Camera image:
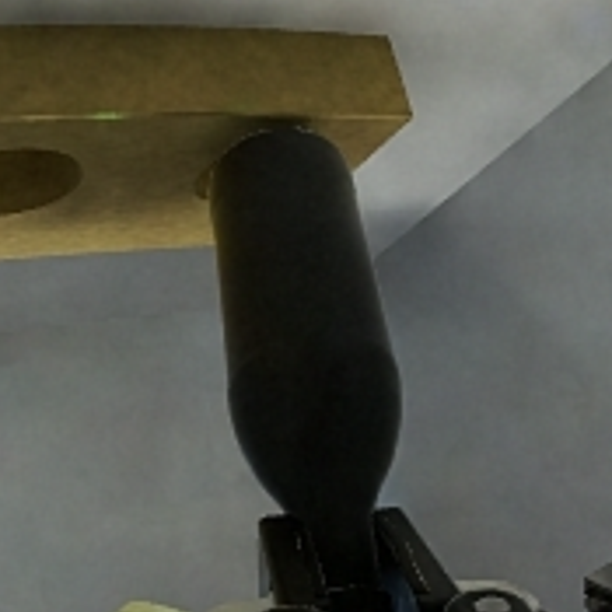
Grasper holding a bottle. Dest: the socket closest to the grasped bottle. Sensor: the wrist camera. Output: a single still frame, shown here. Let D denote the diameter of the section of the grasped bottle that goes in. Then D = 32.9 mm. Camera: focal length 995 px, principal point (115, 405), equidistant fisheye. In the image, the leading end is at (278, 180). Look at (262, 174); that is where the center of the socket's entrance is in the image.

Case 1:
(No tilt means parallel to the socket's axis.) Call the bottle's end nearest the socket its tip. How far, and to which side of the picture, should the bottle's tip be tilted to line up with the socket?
2° to the left
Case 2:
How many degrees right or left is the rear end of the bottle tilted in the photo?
2° left.
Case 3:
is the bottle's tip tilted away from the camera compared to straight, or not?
yes
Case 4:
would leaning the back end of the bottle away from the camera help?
yes
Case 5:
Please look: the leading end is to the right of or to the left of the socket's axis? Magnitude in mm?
3.4 mm right
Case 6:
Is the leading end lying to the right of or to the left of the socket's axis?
Right
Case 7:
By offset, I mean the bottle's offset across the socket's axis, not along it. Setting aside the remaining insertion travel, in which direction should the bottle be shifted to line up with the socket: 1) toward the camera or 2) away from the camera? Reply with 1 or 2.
2
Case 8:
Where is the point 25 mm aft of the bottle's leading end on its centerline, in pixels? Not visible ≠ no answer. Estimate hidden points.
(293, 261)
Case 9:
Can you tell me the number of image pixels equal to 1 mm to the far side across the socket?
1.5
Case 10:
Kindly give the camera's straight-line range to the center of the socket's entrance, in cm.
24.4 cm
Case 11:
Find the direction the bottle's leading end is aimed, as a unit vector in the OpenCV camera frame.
[-0.01, -0.81, 0.59]
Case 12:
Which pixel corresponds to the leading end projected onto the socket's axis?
(271, 212)
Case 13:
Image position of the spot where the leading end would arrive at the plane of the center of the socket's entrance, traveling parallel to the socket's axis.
(268, 140)
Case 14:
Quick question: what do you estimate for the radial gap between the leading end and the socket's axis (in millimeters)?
19.9
